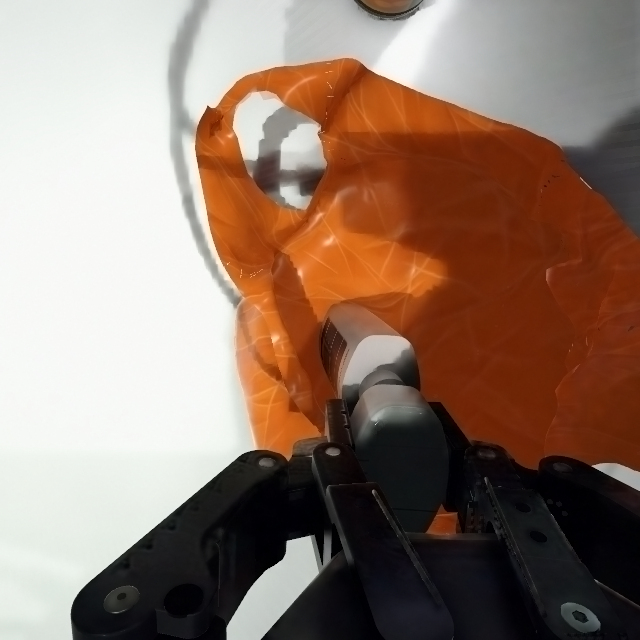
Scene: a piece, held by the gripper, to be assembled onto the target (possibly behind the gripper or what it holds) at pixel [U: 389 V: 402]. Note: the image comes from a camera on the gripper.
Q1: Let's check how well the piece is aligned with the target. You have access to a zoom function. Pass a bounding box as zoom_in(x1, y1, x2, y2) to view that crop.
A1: zoom_in(320, 330, 530, 540)
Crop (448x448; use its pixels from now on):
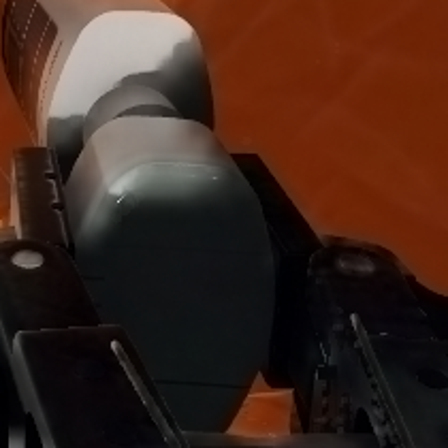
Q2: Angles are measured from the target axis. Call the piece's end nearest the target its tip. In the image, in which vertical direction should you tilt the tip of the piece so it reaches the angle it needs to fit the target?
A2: Down
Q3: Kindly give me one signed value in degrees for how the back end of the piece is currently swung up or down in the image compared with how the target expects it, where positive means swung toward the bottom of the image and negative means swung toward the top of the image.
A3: +2°
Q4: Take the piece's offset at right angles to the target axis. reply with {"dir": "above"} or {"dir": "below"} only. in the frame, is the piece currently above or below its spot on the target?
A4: {"dir": "below"}
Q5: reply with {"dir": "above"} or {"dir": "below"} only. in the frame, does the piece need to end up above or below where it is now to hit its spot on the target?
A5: {"dir": "above"}
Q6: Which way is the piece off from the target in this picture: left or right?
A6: left
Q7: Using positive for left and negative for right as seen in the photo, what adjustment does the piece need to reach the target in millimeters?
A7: -3 mm
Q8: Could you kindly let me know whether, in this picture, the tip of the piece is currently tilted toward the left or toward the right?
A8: The tip is tilted toward the right.
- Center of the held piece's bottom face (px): x=144, y=247
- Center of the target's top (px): x=147, y=154
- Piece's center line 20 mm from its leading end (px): x=169, y=314
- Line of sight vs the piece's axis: 29°
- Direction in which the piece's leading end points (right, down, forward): [-0.03, -0.20, 0.98]
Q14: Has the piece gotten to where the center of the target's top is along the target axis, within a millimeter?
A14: No
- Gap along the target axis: 9 mm
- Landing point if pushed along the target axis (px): x=131, y=223
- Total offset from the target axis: 13 mm
